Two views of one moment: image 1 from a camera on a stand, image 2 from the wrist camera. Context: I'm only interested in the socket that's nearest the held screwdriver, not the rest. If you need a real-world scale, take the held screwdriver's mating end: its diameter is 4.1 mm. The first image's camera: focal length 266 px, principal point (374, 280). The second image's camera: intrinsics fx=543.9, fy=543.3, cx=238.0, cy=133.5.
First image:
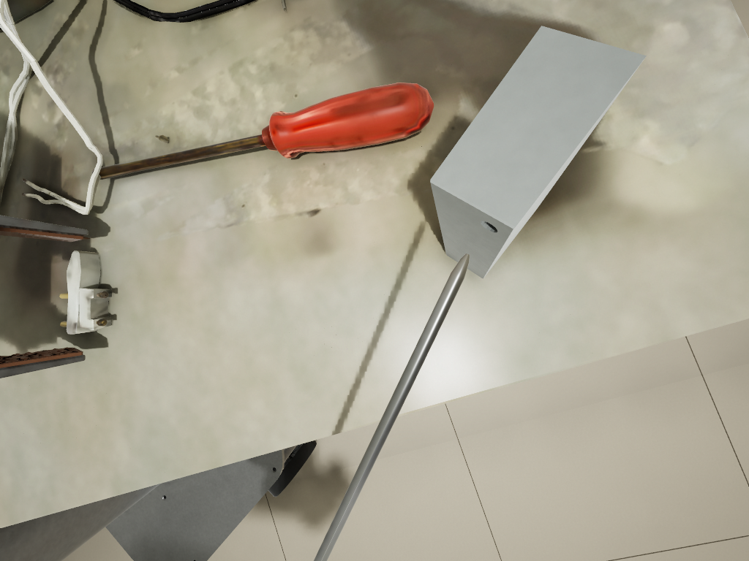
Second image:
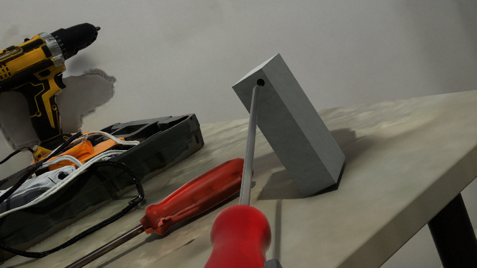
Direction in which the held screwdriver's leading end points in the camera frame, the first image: [0.38, -0.91, -0.18]
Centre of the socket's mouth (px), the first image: (488, 226)
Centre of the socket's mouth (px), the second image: (260, 82)
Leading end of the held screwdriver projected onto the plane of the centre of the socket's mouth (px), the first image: (488, 226)

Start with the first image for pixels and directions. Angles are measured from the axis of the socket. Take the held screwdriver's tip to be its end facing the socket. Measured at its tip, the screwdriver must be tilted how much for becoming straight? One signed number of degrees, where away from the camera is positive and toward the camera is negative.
+8°

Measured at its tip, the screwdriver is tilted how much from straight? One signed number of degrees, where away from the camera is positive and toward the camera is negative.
-8°
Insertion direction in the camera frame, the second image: [0.30, -0.34, 0.89]

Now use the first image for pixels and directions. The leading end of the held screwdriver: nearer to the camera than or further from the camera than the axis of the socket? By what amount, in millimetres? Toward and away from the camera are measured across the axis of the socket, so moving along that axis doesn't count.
0.0 mm
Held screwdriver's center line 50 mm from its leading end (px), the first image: (396, 402)
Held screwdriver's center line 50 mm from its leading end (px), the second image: (253, 113)
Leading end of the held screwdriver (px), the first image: (467, 254)
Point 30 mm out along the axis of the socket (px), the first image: (423, 313)
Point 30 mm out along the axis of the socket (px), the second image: (247, 95)

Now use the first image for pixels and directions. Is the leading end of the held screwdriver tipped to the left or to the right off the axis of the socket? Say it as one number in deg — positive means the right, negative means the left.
-11

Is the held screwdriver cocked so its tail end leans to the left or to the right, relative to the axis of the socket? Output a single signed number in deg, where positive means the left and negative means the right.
-11
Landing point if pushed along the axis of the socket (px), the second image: (260, 82)
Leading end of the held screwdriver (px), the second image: (256, 86)
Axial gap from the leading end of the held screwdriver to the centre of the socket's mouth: 9.4 mm
